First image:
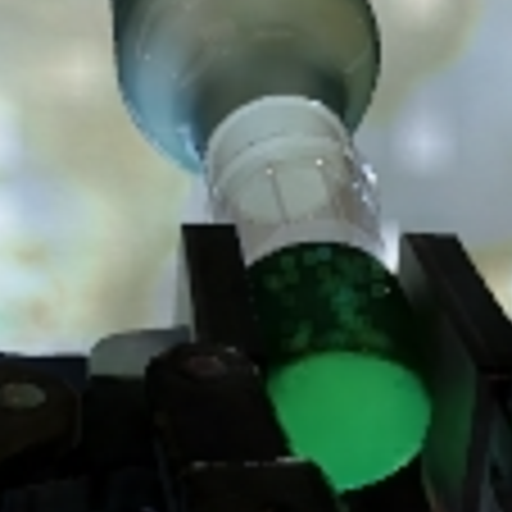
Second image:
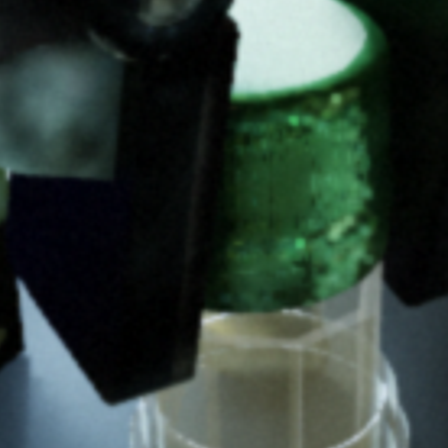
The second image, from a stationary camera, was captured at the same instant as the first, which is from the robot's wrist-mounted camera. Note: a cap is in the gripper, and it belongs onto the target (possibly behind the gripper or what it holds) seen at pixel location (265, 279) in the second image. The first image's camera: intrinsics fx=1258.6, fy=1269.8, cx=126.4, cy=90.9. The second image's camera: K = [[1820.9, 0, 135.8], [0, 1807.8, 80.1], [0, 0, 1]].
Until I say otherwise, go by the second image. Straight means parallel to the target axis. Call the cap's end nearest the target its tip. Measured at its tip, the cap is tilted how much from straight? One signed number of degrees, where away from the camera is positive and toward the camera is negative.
-2°
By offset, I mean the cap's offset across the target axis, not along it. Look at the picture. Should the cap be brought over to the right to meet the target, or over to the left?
right
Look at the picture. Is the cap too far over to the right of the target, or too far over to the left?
left
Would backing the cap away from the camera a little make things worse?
Yes
